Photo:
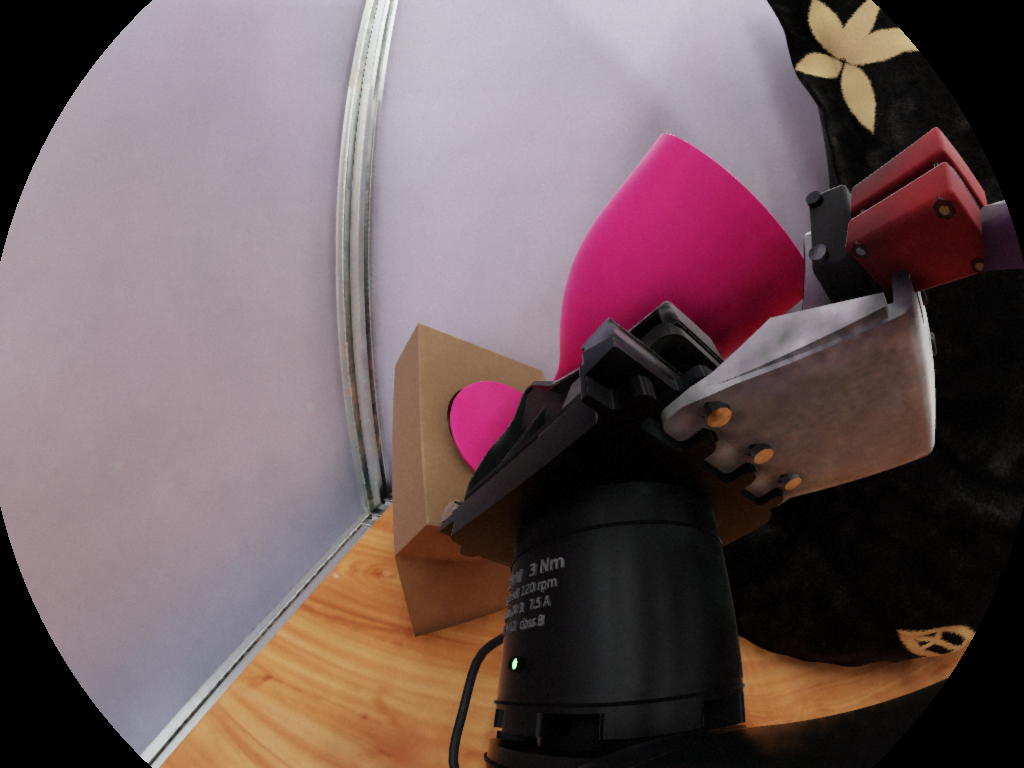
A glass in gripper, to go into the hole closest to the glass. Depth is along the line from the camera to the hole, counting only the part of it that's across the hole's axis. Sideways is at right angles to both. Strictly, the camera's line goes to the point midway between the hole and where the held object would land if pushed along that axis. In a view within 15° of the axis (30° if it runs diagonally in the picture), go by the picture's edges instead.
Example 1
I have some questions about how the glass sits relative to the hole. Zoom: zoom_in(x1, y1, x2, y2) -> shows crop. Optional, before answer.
zoom_in(320, 110, 770, 560)
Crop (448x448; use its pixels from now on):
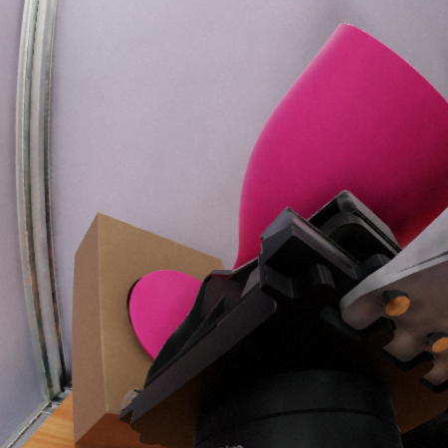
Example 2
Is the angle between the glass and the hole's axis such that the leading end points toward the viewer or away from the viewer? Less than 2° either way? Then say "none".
Away
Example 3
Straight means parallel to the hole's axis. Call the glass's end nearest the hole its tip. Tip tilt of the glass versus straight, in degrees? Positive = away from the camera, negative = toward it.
+6°
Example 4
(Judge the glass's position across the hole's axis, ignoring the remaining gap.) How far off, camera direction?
6.8 mm too close to the camera.
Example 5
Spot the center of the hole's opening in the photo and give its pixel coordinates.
[186, 324]
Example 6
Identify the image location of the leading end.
[188, 324]
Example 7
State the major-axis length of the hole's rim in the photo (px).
132 px
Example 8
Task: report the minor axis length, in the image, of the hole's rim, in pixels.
81 px
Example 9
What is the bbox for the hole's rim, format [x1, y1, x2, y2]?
[126, 274, 237, 382]
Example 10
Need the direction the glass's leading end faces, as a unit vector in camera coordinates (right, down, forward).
[-0.54, 0.59, 0.60]
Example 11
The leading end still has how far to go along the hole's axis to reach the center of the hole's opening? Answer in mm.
6.0 mm
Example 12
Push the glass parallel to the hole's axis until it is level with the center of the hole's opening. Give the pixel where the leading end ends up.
[182, 330]
